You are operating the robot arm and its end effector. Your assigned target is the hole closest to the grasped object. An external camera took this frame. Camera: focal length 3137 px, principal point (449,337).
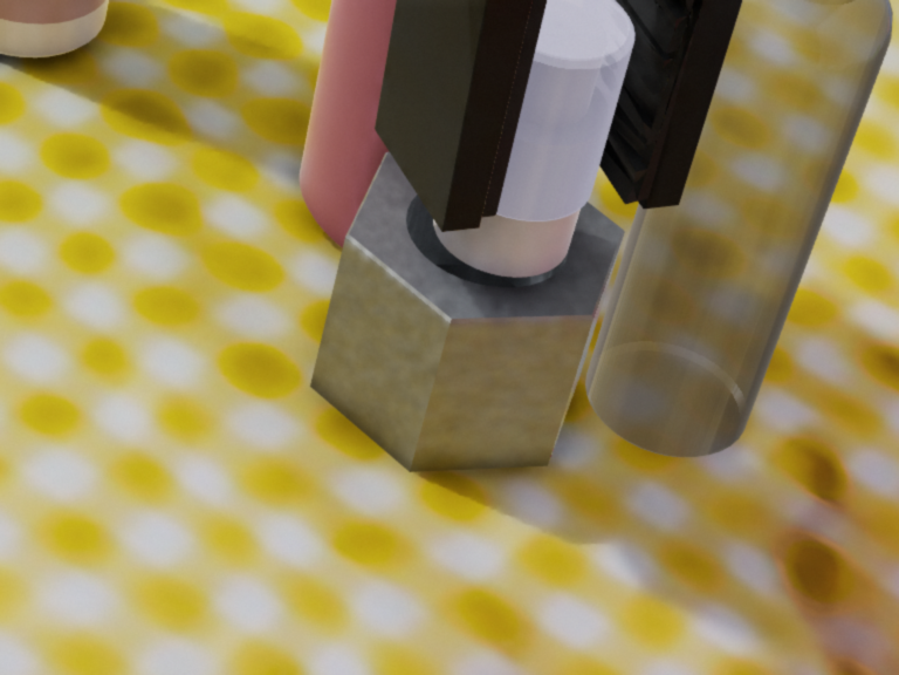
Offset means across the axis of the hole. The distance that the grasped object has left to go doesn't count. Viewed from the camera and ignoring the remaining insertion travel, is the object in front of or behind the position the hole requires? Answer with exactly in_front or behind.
in_front
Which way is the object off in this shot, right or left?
It's off to the right.
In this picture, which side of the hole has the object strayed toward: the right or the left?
It has strayed toward the right.
